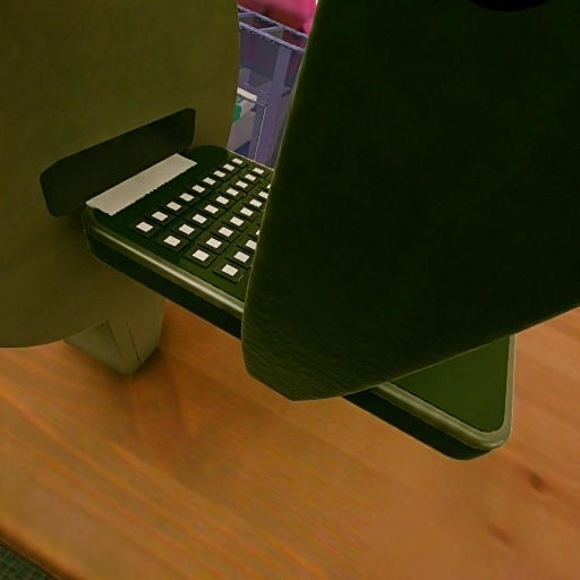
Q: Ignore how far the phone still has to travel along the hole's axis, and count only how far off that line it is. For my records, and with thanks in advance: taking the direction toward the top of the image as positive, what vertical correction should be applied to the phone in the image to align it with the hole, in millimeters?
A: +6 mm

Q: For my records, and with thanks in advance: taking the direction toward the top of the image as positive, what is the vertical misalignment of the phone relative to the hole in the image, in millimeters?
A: -6 mm

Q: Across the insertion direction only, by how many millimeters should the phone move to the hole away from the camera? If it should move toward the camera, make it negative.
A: -2 mm

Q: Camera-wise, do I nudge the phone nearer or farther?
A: nearer
